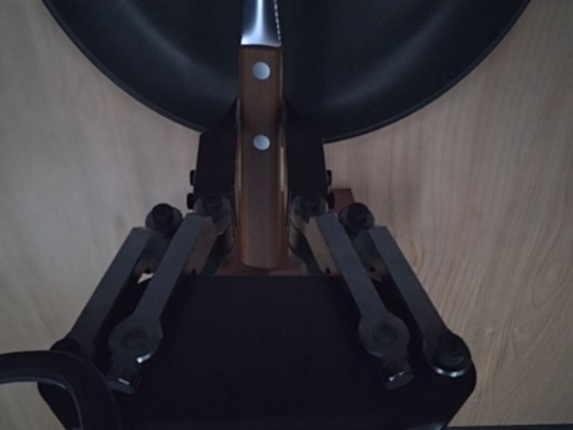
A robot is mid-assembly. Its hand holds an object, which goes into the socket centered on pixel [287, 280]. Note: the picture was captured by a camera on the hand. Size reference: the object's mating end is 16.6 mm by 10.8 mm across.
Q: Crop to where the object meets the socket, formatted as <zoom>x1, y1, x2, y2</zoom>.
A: <zoom>180, 140, 360, 320</zoom>
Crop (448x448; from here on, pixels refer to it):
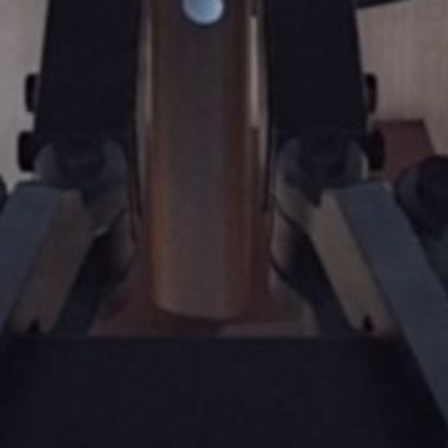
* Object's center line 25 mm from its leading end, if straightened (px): [201, 189]
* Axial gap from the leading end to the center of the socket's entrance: 0.0119 m
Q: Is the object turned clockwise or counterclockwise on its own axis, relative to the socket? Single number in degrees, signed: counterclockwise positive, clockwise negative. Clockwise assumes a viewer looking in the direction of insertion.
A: -17
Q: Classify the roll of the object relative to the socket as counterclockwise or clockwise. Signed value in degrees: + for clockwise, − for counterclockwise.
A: 17
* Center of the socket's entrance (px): [268, 348]
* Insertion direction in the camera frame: [-0.02, 0.79, 0.61]
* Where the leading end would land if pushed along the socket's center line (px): [202, 347]
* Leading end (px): [201, 299]
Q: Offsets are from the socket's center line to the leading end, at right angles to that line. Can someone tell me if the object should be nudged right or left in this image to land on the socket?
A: It should be nudged right.
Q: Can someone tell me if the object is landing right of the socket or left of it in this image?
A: It's landing left of it.
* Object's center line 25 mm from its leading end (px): [201, 189]
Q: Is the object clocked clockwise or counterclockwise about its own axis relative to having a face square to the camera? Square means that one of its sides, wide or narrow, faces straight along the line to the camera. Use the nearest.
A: Clockwise
